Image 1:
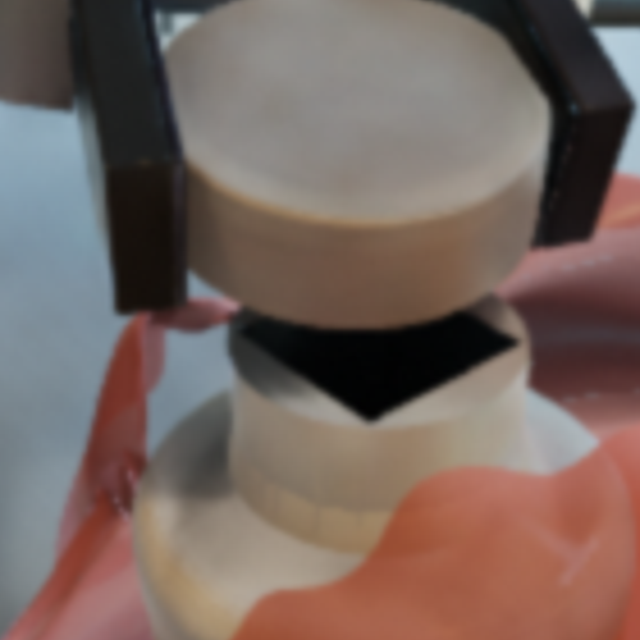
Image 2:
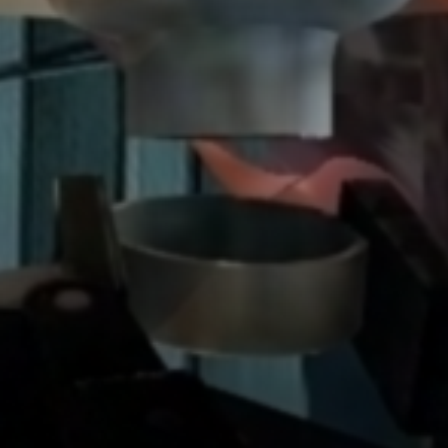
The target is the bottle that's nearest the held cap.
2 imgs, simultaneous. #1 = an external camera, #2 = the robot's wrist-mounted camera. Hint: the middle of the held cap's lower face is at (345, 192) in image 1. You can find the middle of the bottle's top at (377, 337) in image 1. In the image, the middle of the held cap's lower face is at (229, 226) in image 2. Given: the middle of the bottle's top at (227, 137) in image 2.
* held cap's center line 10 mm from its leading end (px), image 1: (349, 111)
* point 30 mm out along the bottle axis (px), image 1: (379, 60)
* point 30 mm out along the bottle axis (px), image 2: (228, 332)
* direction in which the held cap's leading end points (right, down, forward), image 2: [0.02, -0.98, -0.20]
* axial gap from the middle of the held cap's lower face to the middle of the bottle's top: 1.33 cm
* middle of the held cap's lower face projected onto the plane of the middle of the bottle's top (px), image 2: (228, 136)
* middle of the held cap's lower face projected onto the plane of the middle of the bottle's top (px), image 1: (347, 304)
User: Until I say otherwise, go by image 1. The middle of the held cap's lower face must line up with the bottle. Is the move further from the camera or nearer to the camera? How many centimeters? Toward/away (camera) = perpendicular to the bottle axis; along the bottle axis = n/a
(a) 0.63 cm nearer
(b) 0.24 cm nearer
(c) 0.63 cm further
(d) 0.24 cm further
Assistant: a
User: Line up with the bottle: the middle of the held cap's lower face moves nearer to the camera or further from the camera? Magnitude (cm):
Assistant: nearer, 0.63 cm
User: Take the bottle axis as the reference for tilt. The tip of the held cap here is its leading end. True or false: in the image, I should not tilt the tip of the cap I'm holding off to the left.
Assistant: True
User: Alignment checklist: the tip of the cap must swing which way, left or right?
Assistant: right
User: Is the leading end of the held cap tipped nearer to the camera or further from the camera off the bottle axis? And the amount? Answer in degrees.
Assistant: further, 12°
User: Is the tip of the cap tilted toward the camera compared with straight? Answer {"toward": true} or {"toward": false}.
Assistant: {"toward": false}
